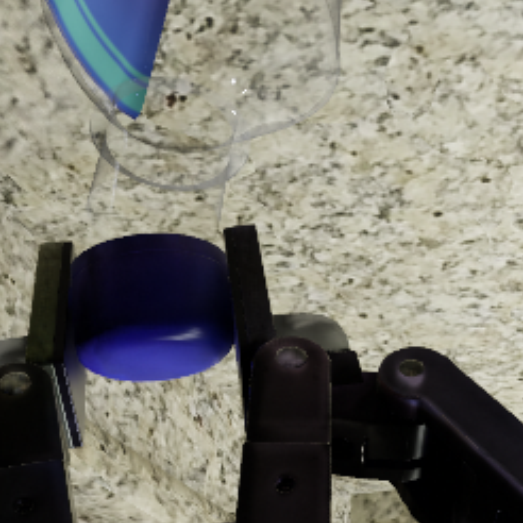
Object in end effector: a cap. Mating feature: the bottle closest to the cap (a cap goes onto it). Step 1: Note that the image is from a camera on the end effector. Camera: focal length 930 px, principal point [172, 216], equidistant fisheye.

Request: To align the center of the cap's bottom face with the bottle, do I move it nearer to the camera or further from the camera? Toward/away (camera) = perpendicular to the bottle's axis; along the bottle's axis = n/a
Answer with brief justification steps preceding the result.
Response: Leading end at [148, 267], bottle at [167, 145]
Gap along the axis ≈ 23.6 mm
Pushed straight on, it lands at [167, 173]
Its miss has a component of 27.6 px further from the camera
Scale that way ≈ 3.12 px/mm
Offset = 27.6 / 3.12 = 8.8 mm
=> nearer

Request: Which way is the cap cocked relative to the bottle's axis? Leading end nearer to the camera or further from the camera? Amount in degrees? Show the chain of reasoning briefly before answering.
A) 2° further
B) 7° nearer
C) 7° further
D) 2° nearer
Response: Leading end at [148, 267]
10 mm back along its center line: [151, 315]
If it were straight, that would be at [138, 311]
The difference has a component of 3.3 px further from the camera
At about 2.66 px/mm, that's 3.3 / 2.66 = 1.2 mm
Its tail end leans asin(1.2 / 10) = 7° that way, so its leading end points nearer to the camera
=> B

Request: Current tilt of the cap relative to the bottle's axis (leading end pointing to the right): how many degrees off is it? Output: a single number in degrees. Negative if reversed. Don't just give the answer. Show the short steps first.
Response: Leading end at [148, 267]
10 mm back along its center line: [151, 315]
If it were straight, that would be at [138, 311]
The difference has a component of 13.7 px to the right
At about 5.33 px/mm, that's 13.7 / 5.33 = 2.6 mm
Its tail end leans asin(2.6 / 10) = 15° that way, so its leading end points to the left
=> -15

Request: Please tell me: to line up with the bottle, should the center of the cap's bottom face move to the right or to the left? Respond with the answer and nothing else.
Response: left
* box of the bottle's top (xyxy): [94, 92, 241, 192]
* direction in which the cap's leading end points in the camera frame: [-0.08, -0.88, 0.46]
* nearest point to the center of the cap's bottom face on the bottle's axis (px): [147, 240]
